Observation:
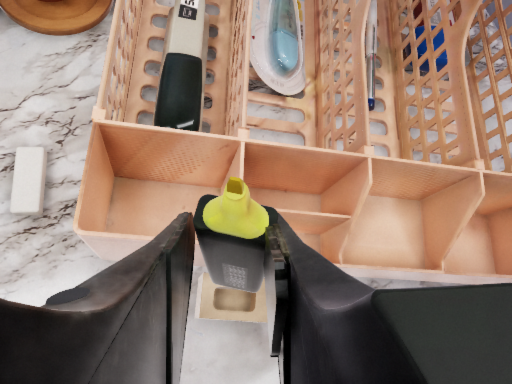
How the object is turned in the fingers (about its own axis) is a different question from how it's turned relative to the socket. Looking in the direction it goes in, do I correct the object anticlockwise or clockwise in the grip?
anticlockwise
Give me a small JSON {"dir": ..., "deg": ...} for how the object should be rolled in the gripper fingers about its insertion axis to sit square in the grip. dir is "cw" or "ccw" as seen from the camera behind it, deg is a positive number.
{"dir": "ccw", "deg": 13}
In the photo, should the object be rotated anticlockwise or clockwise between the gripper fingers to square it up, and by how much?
It should be rotated 13° anticlockwise between the fingers.
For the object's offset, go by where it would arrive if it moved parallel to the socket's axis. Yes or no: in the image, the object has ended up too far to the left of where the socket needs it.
Yes
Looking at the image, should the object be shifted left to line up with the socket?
No
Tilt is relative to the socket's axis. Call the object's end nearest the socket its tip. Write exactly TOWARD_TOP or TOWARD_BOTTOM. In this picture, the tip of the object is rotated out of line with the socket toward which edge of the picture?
TOWARD_BOTTOM
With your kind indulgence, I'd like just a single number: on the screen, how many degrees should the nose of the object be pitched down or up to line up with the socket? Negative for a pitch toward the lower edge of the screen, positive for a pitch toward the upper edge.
+10°
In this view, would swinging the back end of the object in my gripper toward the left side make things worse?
Yes
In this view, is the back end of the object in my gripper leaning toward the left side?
Yes
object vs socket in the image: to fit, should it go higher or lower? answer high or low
low
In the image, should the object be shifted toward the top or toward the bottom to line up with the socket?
Toward the bottom
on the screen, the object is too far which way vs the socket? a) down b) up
b
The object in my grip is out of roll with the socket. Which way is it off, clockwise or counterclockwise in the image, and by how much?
Clockwise, by 10°.
